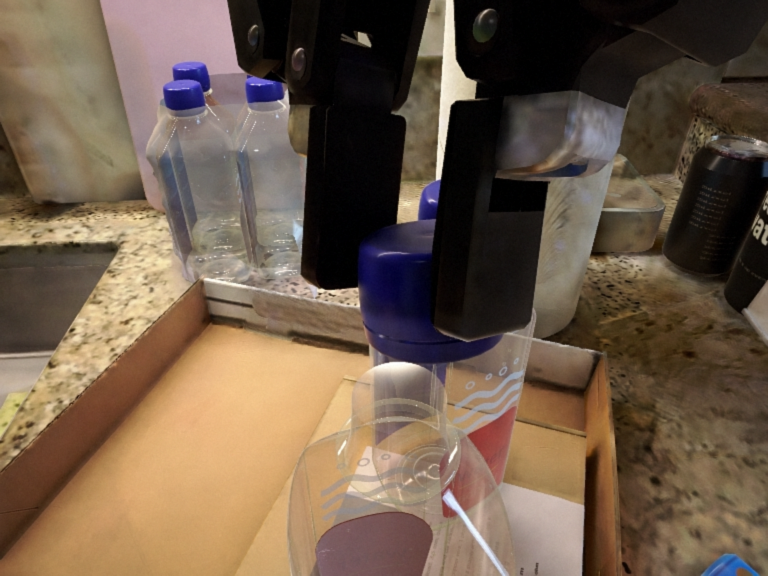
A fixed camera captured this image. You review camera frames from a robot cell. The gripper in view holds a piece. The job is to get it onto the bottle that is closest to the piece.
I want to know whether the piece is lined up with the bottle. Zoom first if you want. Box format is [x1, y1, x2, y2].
[290, 210, 610, 530]
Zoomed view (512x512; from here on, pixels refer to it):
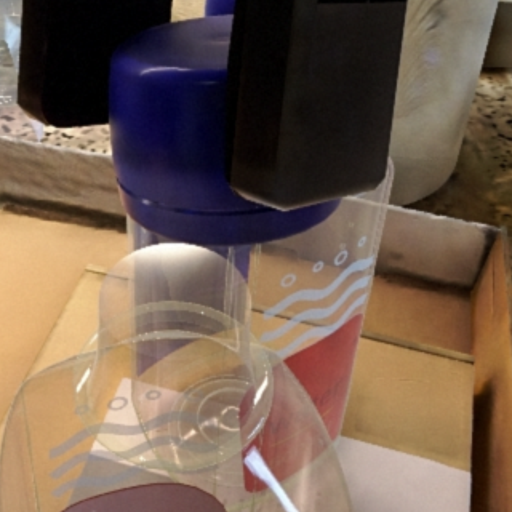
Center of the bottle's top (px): [175, 297]
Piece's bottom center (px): [231, 195]
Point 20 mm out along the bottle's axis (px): [177, 193]
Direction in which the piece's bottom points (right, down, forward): [0.08, 0.93, 0.35]
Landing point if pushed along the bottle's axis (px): [224, 295]
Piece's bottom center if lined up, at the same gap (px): [177, 196]
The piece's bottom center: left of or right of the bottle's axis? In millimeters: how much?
Right, 7.3 mm
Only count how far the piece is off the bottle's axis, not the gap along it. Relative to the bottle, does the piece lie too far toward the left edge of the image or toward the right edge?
It lies too far toward the right edge.
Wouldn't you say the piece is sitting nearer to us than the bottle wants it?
No
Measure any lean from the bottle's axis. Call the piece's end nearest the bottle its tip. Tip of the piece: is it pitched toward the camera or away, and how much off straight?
Toward, 15.1°
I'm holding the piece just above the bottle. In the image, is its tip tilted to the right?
Yes
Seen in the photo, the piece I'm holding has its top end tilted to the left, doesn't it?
Yes
